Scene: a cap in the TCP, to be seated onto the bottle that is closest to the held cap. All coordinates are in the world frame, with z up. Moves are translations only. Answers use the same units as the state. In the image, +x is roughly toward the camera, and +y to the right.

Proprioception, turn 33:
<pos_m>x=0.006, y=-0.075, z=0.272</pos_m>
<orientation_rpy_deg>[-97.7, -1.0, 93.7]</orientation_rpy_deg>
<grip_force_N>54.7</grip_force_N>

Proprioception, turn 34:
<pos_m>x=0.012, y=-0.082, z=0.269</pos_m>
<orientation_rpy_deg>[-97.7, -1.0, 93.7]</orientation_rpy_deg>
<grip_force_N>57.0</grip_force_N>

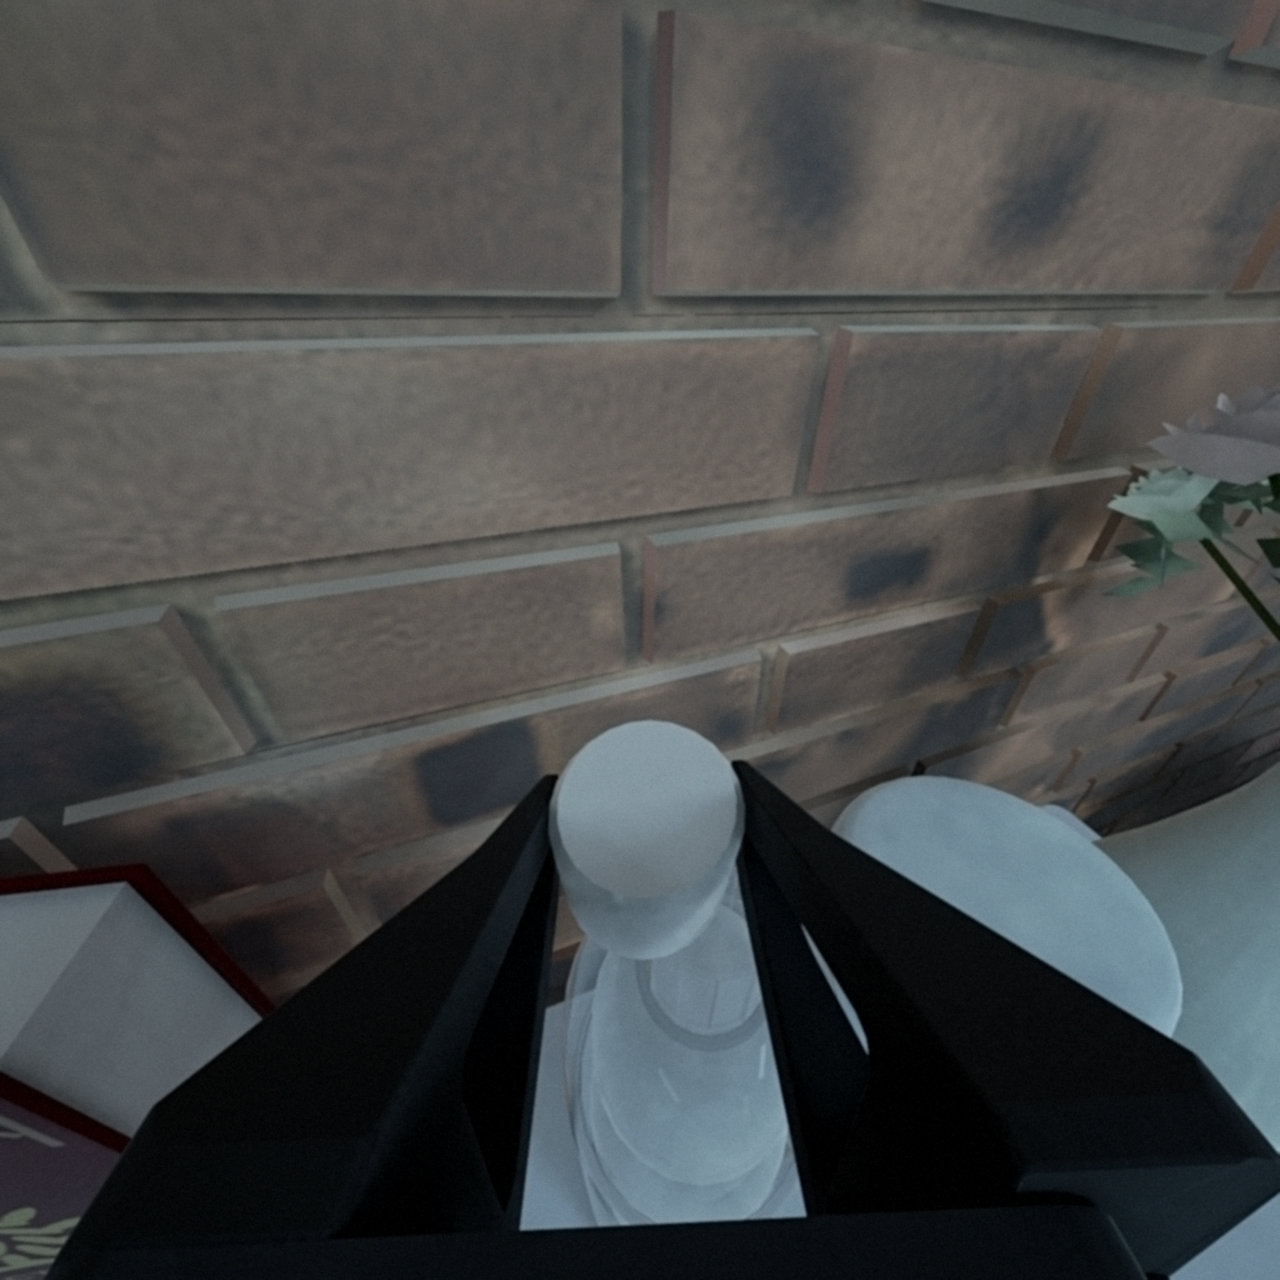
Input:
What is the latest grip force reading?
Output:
57.0 N

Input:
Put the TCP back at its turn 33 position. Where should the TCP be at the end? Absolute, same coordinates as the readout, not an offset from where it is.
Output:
x=0.006, y=-0.075, z=0.272

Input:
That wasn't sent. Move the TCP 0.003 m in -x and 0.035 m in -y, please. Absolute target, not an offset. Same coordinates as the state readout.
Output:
x=0.009, y=-0.117, z=0.269
